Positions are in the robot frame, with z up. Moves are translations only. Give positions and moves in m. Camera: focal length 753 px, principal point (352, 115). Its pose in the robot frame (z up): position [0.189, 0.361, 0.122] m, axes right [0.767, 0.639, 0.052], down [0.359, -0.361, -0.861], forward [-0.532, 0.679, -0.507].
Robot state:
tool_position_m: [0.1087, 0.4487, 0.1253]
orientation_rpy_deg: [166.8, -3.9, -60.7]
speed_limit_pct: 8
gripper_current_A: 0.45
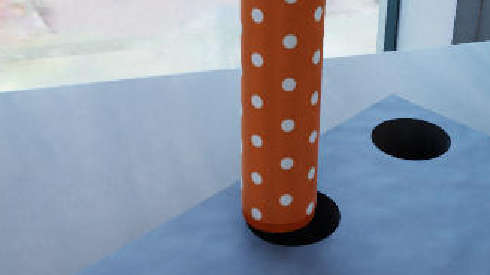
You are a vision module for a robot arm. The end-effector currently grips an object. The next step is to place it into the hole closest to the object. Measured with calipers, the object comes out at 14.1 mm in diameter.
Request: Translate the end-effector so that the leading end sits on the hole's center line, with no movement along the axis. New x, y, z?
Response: [0.1104, 0.4510, 0.1253]
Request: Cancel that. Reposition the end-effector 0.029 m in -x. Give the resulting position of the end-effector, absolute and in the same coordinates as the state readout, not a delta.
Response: [0.0797, 0.4487, 0.1253]
